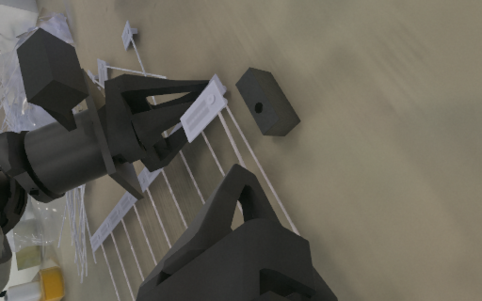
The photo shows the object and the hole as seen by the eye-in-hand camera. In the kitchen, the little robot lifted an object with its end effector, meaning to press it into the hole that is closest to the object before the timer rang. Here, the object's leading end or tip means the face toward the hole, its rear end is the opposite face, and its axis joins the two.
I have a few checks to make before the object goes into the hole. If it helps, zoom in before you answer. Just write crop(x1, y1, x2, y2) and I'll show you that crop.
crop(190, 60, 290, 160)
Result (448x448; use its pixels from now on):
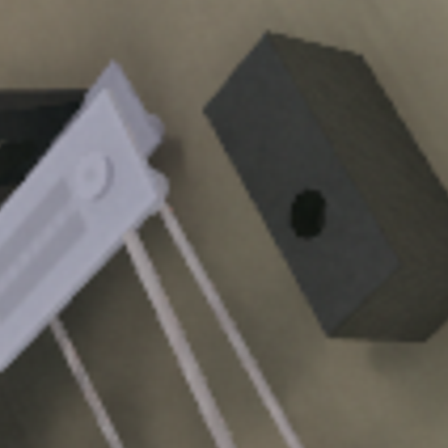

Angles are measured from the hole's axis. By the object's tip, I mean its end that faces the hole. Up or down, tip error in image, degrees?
Down 6°

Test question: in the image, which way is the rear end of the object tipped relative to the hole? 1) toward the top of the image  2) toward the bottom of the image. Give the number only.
1

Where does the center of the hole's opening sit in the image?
(308, 214)

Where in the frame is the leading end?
(152, 192)

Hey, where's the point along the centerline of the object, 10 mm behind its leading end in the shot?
(100, 178)

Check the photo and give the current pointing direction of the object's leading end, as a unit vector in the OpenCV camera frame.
[0.67, 0.09, 0.73]

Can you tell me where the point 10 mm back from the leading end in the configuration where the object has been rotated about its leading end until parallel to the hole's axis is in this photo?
(98, 185)

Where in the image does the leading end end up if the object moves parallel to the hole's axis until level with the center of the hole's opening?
(309, 212)
